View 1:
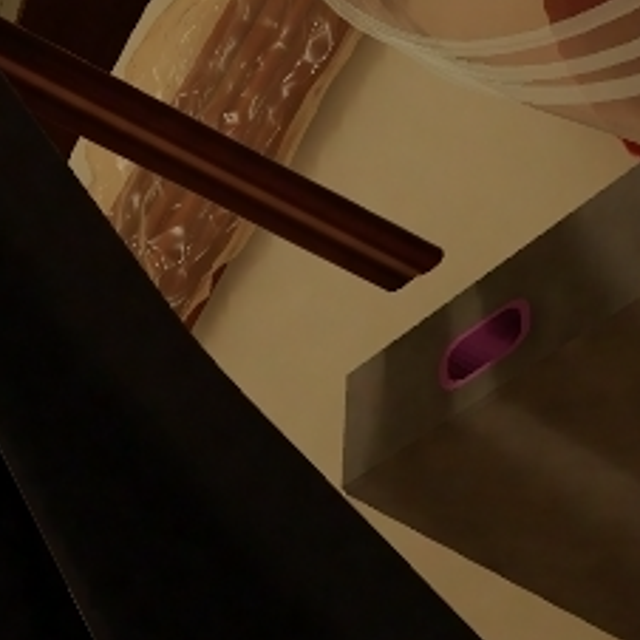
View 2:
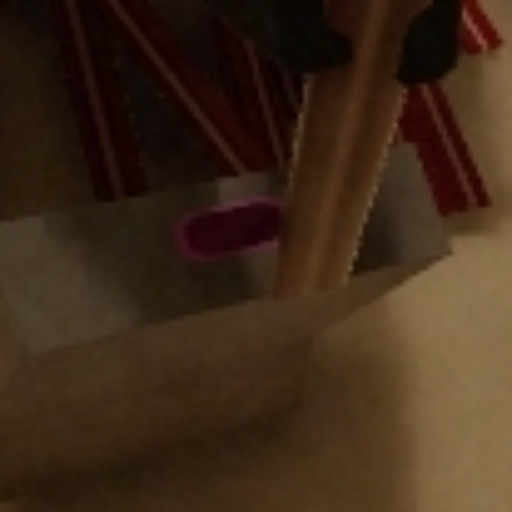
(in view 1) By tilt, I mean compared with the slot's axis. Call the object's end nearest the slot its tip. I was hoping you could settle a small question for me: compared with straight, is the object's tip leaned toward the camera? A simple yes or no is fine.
No
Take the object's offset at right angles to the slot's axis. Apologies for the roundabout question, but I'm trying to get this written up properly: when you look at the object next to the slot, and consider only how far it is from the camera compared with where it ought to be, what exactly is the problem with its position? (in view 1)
It's too far from the camera
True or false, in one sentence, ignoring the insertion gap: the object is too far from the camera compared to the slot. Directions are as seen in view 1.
True, it is too far from the camera.
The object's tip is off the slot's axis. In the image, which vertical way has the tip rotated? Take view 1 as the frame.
Up
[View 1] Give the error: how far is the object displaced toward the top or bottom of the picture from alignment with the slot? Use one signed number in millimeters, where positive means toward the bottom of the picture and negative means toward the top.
-2.4 mm
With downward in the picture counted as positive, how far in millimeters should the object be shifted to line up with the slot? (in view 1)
+2.4 mm
